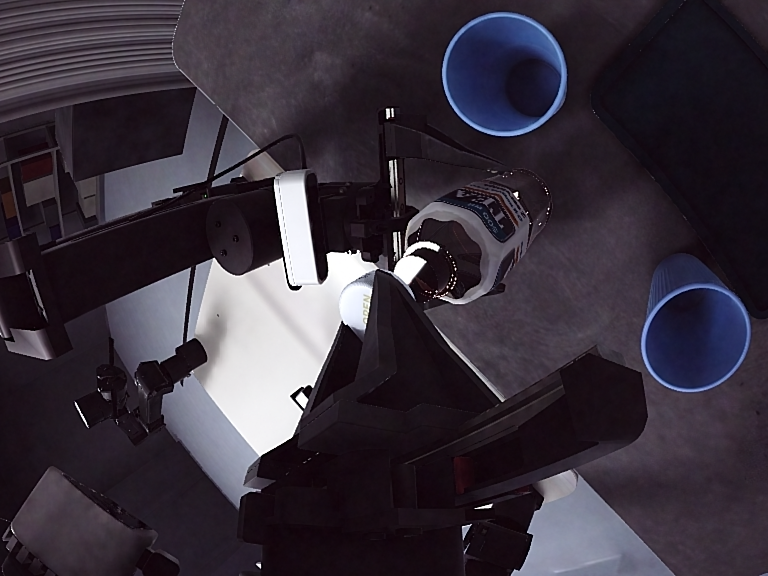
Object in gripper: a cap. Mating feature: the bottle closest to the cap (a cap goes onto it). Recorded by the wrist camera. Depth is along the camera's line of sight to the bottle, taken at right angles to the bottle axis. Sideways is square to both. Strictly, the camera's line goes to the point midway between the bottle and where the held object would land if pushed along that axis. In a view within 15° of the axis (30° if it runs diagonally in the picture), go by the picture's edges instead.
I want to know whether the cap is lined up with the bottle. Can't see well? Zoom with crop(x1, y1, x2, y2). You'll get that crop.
crop(340, 250, 460, 370)
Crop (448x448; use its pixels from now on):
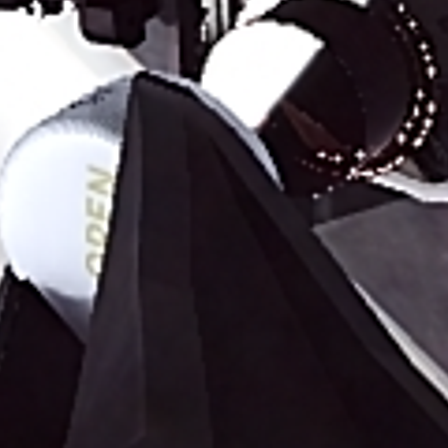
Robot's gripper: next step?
It's lined up and straight, so guide it straight on.
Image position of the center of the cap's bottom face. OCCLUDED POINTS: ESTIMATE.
(175, 193)
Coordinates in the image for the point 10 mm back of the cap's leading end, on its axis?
(125, 229)
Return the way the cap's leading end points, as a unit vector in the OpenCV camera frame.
[0.55, -0.37, 0.74]
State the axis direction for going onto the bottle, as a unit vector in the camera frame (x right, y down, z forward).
[0.55, -0.38, 0.75]
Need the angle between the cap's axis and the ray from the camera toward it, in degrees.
43°
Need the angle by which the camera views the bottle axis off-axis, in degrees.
37°
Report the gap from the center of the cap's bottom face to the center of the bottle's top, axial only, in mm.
25.2 mm
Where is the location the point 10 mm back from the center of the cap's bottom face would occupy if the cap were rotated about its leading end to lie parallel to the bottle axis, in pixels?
(125, 229)
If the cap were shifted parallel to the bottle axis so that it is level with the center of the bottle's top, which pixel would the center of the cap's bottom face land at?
(282, 114)
